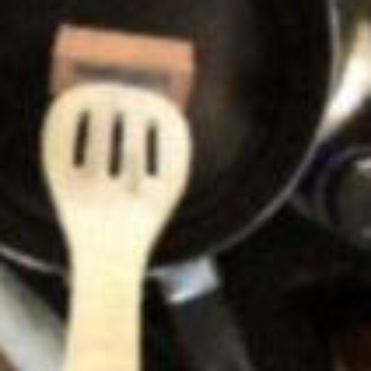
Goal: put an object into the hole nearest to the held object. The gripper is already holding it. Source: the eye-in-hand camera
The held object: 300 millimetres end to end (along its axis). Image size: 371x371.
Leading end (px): [120, 89]
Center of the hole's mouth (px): [121, 75]
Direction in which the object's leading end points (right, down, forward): [0.08, -0.58, 0.81]
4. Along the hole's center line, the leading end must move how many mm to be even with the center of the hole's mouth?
Can't tell exactly at this size: about 12 to 46 mm. A closer look would settle it.
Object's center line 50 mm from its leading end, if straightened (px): [116, 153]
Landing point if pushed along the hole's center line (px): [122, 66]
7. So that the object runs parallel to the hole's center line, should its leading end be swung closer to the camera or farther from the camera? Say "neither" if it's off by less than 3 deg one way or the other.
neither
